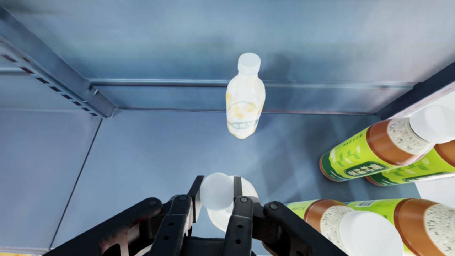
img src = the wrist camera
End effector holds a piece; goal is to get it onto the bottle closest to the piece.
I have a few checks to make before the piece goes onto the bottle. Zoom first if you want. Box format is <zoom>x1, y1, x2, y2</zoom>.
<zoom>180, 150, 280, 250</zoom>
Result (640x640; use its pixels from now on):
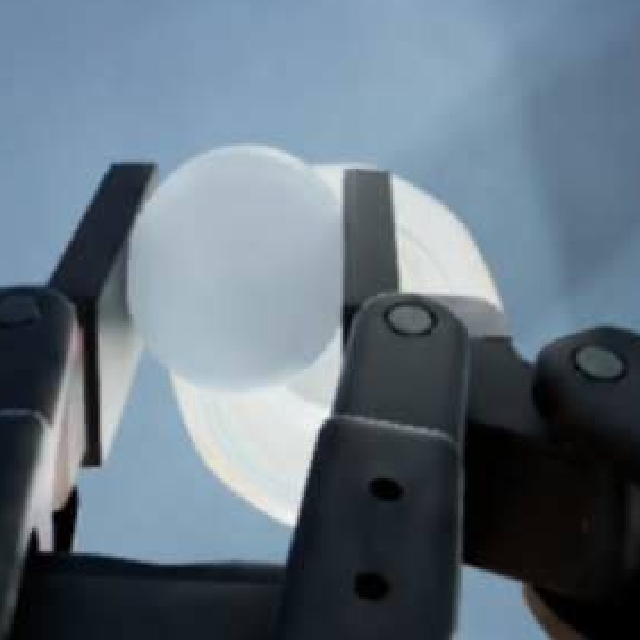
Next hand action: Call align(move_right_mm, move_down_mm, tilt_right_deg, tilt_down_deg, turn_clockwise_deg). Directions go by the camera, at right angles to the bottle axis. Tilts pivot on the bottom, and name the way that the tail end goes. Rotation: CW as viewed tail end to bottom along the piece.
align(12.7, 7.8, 0, -13, 0)
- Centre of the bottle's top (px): (337, 317)
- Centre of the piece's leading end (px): (245, 255)
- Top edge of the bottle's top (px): (336, 225)
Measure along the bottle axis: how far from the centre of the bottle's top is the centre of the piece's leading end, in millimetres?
Can't tell exactly when looking along the axis: roughly 0 to 10 mm. A side view would settle it.
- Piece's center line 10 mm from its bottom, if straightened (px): (239, 249)
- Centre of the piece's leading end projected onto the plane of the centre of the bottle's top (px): (249, 259)
